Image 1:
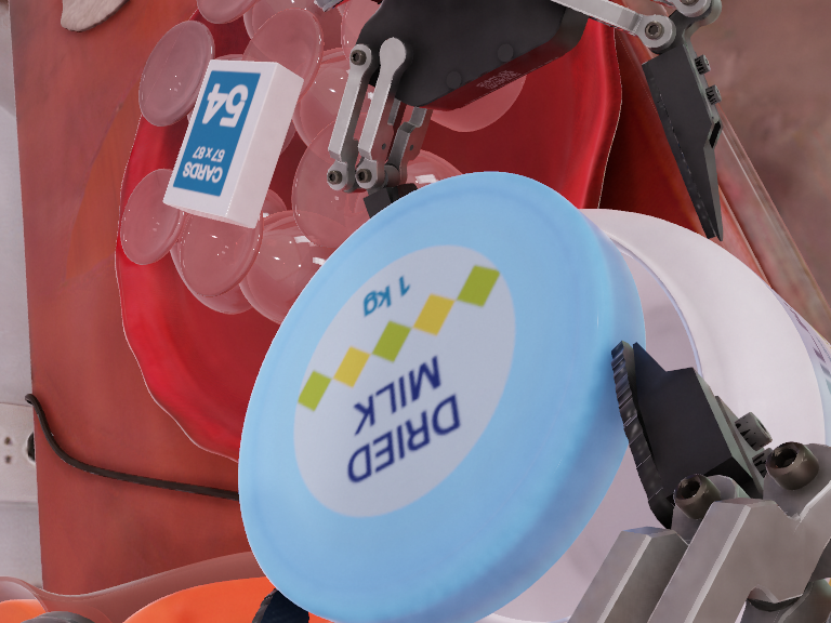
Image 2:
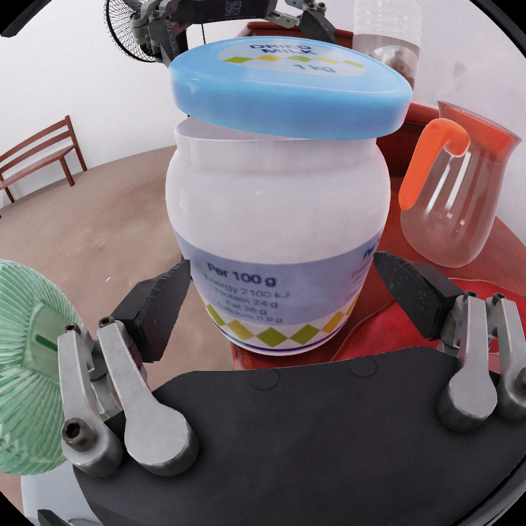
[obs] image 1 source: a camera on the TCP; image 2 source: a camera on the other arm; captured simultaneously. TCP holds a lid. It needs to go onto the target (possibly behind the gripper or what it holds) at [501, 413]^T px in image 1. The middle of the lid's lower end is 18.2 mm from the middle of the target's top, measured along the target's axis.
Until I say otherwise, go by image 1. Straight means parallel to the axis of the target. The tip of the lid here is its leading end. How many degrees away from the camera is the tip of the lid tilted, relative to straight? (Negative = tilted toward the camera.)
-11°
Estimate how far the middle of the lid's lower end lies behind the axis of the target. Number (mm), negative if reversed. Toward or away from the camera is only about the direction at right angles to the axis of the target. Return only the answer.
9.0
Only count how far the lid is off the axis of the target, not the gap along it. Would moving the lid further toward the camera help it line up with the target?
Yes
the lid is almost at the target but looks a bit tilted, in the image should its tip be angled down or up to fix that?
its tip should be angled up.
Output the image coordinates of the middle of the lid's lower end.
(435, 397)
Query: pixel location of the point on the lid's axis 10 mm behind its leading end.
(410, 382)
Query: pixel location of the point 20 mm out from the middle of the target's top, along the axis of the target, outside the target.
(460, 403)
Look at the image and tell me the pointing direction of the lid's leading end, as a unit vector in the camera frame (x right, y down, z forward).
[0.65, 0.45, 0.61]
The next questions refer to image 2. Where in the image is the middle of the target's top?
(275, 112)
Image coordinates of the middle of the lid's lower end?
(290, 81)
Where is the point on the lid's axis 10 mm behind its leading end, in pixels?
(292, 64)
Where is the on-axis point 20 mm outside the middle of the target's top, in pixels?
(273, 78)
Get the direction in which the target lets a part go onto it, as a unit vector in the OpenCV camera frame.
[0.06, 0.68, 0.73]
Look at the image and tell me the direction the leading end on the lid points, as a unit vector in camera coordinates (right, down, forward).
[-0.02, 0.46, 0.89]
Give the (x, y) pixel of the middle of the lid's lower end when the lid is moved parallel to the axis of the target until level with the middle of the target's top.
(291, 113)
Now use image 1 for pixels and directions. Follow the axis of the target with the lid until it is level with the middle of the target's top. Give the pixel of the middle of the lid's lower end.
(473, 407)
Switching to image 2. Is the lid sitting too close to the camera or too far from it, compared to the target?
Too close
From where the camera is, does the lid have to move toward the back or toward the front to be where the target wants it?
back
